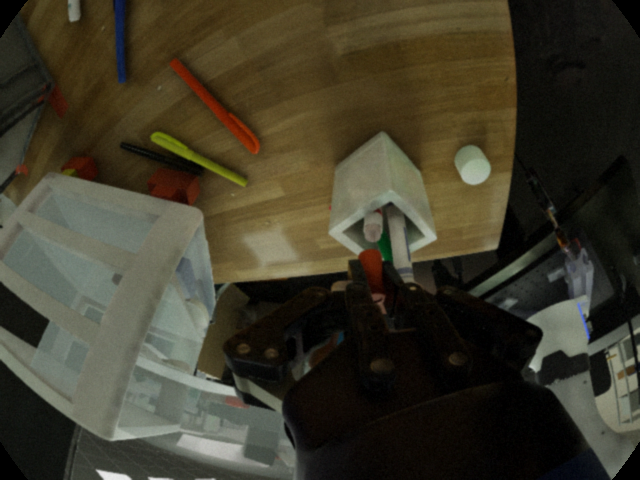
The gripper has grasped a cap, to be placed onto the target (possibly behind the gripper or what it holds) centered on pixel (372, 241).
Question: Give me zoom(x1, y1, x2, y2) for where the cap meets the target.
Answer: zoom(310, 210, 410, 310)
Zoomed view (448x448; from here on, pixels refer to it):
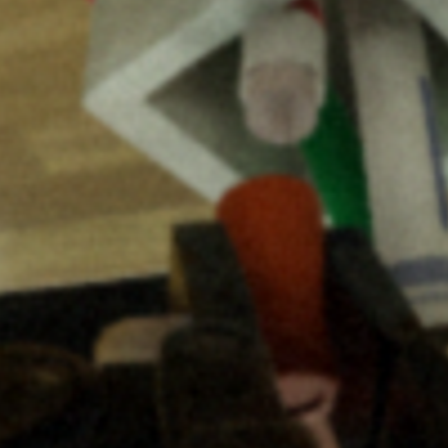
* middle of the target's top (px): [281, 139]
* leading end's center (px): [267, 208]
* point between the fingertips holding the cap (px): [267, 284]
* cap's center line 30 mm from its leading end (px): [290, 382]
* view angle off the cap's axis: 51°
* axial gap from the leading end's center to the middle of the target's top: 15.6 mm
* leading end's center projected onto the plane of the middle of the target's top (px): [266, 129]
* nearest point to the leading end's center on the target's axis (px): [282, 218]
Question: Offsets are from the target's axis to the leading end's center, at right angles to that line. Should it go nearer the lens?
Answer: No
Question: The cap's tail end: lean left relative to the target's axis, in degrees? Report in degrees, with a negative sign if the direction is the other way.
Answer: -6
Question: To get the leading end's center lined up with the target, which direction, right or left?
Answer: right
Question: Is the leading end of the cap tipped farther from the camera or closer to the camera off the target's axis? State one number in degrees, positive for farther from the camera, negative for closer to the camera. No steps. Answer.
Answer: 2
